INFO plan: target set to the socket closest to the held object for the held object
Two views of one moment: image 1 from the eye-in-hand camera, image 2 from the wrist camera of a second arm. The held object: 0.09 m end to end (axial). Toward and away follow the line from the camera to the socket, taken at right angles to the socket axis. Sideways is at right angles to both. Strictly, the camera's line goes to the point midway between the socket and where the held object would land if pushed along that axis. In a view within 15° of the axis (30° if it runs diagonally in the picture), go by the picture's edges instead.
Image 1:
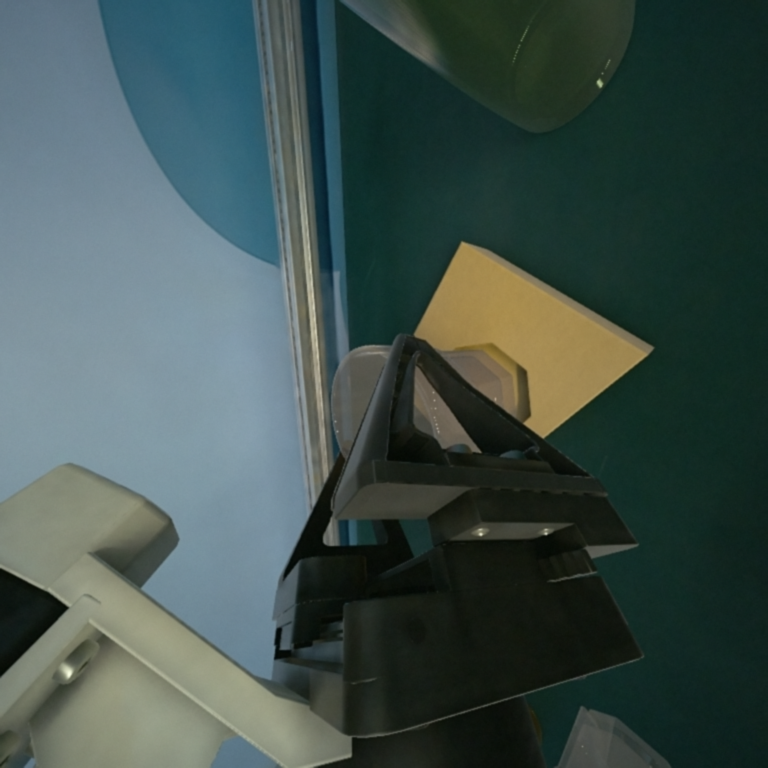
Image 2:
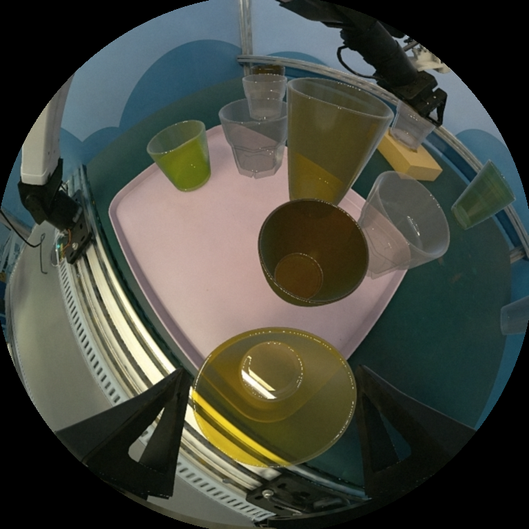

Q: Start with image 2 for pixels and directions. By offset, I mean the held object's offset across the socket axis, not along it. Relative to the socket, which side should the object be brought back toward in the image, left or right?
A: Right
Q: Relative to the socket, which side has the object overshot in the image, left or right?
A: Left
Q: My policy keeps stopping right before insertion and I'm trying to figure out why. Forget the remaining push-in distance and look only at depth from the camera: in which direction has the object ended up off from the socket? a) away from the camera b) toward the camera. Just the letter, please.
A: a
